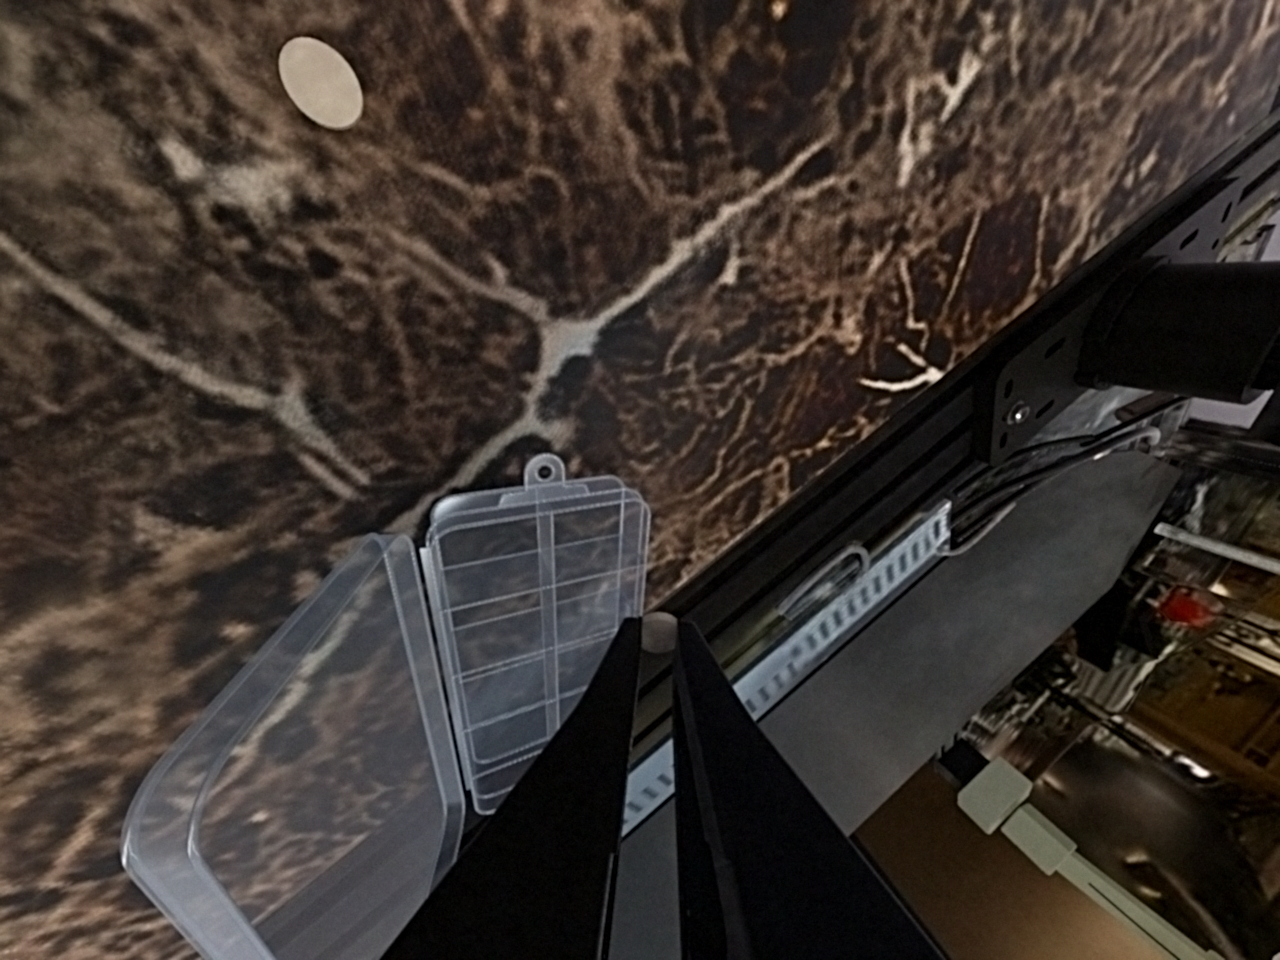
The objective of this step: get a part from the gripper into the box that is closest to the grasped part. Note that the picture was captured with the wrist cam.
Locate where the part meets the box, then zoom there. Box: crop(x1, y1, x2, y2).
crop(330, 310, 820, 800)
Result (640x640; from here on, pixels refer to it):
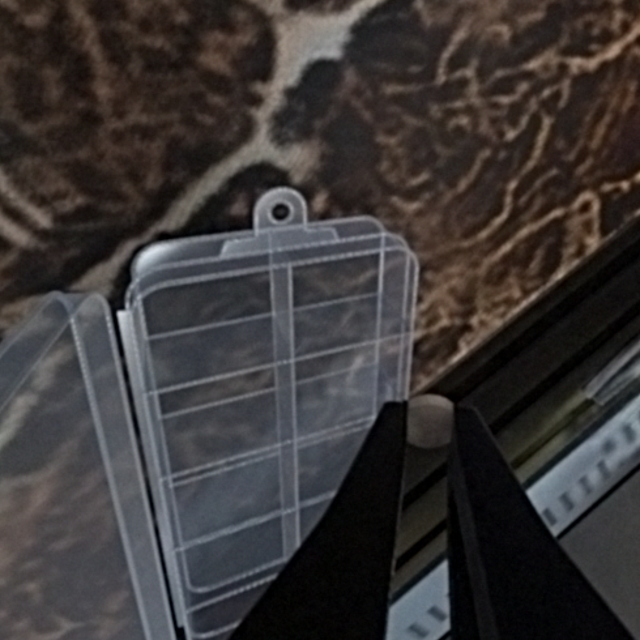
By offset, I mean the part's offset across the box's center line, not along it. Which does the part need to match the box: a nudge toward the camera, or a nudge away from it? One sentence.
It needs a nudge away from the camera.
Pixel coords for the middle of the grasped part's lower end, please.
(428, 412)
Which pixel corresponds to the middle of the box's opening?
(352, 456)
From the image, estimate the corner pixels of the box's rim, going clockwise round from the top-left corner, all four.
(296, 440), (404, 408), (399, 470), (298, 506)
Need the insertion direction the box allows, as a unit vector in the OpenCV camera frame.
[-0.43, -0.40, 0.81]
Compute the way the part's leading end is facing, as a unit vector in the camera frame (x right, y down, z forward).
[0.02, -0.46, 0.89]
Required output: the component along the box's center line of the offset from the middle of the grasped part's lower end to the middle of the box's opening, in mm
27 mm
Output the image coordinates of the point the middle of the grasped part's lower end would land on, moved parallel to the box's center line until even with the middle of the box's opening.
(376, 334)
